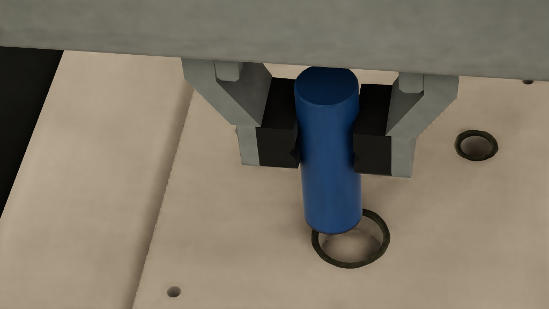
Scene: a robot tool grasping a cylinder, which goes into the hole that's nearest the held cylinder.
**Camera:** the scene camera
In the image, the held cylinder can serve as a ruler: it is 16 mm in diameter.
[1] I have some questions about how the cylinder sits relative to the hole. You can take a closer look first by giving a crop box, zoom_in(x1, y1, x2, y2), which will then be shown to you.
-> zoom_in(200, 69, 440, 309)
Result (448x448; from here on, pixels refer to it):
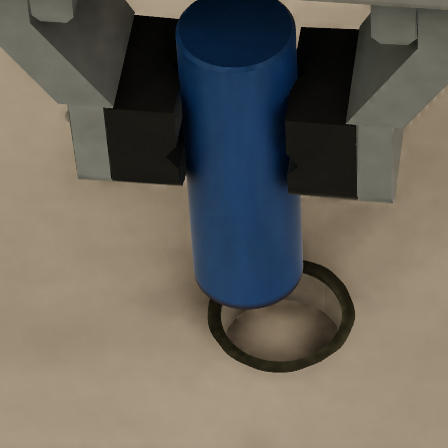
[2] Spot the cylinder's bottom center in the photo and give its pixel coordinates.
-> [248, 269]
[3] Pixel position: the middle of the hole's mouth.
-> [281, 313]
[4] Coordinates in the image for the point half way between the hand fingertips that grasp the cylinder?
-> [243, 162]
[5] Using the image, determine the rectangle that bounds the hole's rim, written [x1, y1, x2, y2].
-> [221, 267, 341, 361]
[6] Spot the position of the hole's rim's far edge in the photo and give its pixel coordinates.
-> [278, 266]
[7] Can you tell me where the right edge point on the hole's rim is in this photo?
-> [342, 310]
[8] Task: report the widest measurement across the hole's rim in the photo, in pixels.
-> 122 px
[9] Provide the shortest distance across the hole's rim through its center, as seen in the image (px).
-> 94 px
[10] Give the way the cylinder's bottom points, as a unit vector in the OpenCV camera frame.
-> [0.06, 0.68, 0.73]
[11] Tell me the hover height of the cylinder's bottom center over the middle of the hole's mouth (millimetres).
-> 7.9 mm
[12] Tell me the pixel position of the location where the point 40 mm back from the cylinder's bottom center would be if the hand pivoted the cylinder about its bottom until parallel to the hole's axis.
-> [237, 77]
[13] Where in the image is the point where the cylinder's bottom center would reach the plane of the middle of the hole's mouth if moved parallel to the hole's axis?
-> [250, 303]
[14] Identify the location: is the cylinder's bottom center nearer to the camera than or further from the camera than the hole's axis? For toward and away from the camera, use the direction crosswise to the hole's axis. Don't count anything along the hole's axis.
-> Further
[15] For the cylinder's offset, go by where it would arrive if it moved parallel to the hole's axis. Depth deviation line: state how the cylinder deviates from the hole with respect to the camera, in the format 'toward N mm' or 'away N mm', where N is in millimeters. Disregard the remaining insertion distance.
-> away 2.1 mm
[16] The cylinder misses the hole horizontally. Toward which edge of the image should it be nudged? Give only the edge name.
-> right
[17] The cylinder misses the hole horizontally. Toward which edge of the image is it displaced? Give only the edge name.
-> left
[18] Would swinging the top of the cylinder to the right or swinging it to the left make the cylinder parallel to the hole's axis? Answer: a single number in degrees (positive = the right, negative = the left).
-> 0
